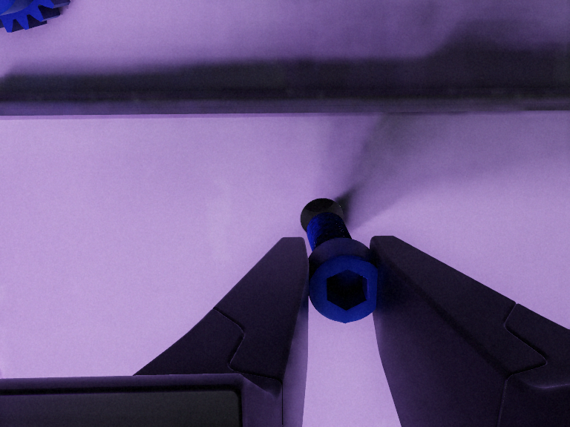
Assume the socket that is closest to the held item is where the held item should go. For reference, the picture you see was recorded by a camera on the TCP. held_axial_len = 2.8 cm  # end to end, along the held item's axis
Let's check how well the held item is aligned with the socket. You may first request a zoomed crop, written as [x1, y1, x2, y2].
[260, 150, 440, 330]
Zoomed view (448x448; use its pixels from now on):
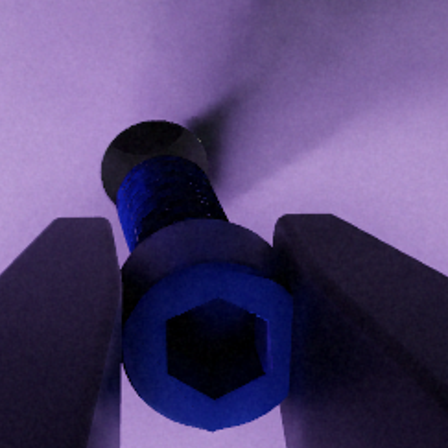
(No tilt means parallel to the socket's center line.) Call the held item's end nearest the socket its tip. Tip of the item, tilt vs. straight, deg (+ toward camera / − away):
-4°
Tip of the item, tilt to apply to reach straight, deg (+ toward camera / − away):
4°
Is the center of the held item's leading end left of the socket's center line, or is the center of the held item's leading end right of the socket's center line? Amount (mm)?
Right, 0.3 mm
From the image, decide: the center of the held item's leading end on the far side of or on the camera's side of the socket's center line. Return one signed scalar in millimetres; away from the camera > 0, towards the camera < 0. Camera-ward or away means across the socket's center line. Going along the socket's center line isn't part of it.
2.2
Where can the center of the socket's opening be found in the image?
(154, 170)
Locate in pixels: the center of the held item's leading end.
(164, 198)
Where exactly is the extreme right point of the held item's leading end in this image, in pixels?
(212, 188)
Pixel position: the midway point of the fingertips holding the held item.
(173, 285)
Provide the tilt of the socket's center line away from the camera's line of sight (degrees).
24 deg
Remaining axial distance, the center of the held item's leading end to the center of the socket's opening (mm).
1.2 mm
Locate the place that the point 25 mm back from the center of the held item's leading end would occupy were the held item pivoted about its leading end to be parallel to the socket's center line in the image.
(196, 348)
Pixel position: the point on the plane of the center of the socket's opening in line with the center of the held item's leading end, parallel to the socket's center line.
(163, 192)
